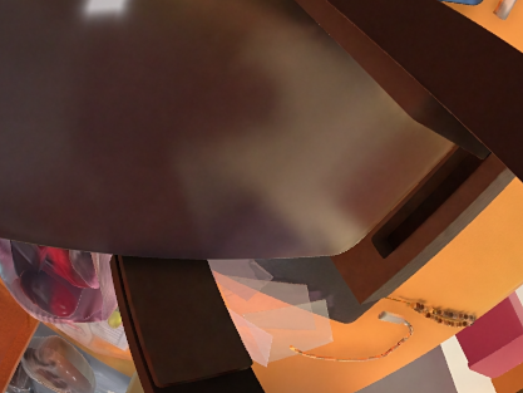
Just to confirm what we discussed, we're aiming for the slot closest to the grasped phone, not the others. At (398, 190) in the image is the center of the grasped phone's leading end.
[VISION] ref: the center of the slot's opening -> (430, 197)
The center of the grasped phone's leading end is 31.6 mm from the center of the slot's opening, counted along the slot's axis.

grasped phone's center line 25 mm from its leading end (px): (364, 184)
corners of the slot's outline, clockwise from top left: (477, 126), (498, 145), (383, 259), (369, 239)
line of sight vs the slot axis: 24°
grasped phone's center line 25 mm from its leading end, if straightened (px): (363, 183)
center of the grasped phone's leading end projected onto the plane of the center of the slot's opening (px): (430, 196)

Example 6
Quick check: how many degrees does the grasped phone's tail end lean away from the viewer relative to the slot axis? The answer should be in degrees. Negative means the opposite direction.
-1

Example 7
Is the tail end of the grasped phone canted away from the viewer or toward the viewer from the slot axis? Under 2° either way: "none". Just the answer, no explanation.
none

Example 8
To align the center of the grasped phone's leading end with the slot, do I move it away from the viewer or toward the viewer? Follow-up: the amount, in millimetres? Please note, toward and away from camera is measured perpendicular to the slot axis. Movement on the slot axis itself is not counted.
0 mm

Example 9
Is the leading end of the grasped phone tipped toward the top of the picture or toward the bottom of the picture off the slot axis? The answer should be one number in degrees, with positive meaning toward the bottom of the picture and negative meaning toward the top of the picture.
-1

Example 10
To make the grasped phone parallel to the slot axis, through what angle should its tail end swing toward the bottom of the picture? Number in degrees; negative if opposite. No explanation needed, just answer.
-1
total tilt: 1°
